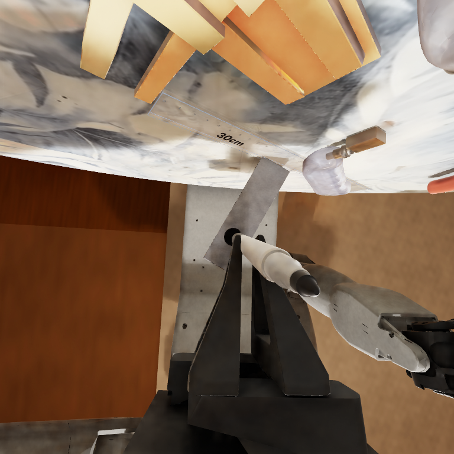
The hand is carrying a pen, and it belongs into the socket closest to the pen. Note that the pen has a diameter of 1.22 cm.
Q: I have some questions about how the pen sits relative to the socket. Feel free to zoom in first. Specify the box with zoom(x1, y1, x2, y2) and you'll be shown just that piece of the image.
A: zoom(190, 190, 290, 290)
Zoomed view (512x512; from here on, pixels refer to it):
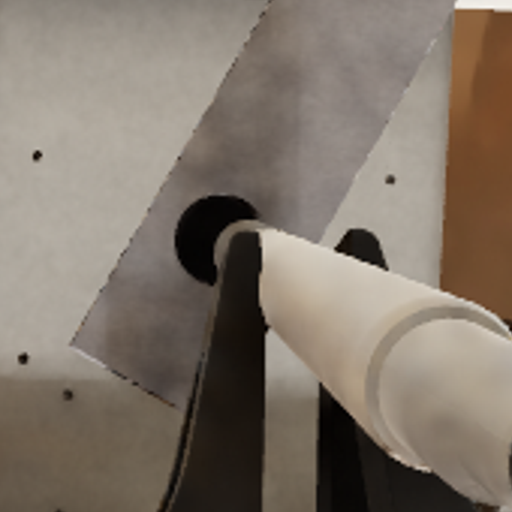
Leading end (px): (246, 253)
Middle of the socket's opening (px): (221, 240)
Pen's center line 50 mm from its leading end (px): (288, 281)
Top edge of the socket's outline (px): (221, 193)
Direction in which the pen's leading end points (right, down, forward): [-0.06, -0.02, 1.00]

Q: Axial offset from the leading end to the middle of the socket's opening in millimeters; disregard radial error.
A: Unclear from nearly end-on: roughly 3 to 24 mm. A side view would settle it.
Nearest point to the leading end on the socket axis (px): (225, 241)
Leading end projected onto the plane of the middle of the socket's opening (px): (241, 251)

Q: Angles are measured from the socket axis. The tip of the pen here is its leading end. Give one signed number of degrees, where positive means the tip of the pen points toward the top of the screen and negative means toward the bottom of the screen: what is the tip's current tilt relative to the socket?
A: 2

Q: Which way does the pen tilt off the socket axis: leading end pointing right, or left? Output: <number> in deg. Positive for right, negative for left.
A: -1

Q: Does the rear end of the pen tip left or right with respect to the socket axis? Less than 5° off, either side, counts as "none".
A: none

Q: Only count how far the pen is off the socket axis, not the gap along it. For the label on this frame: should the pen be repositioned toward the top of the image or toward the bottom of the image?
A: Top

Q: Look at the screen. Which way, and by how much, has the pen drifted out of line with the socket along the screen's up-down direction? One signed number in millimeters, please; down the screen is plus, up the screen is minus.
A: +2.1 mm

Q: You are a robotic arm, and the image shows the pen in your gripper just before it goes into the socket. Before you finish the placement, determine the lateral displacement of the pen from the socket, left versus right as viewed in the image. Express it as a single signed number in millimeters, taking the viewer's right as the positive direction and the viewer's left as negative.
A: +3.9 mm

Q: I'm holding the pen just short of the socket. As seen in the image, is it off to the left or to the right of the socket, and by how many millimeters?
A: To the right, 3.9 mm
